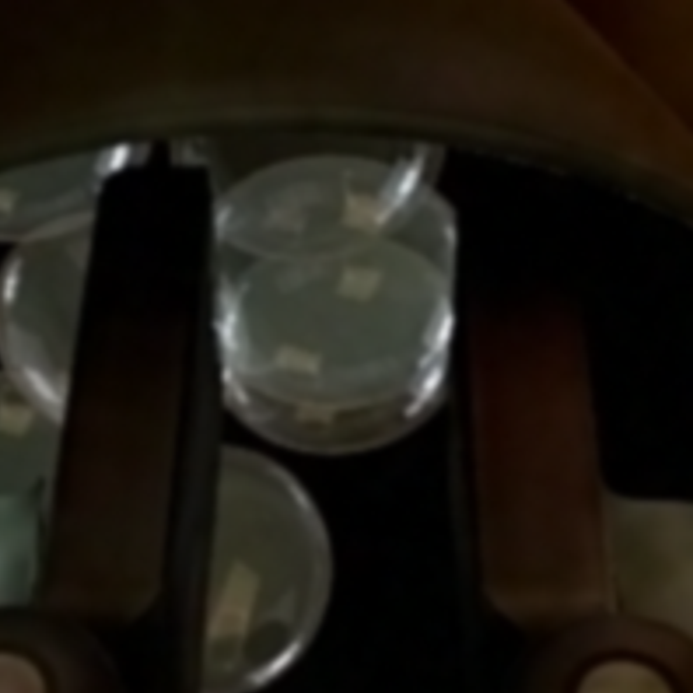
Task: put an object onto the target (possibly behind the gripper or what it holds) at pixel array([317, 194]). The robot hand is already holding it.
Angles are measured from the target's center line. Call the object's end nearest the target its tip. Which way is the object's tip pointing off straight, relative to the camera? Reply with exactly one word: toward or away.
away

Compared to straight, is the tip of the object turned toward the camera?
No

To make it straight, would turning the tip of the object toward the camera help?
Yes

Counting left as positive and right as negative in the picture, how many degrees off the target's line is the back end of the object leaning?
8°

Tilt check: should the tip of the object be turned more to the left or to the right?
left
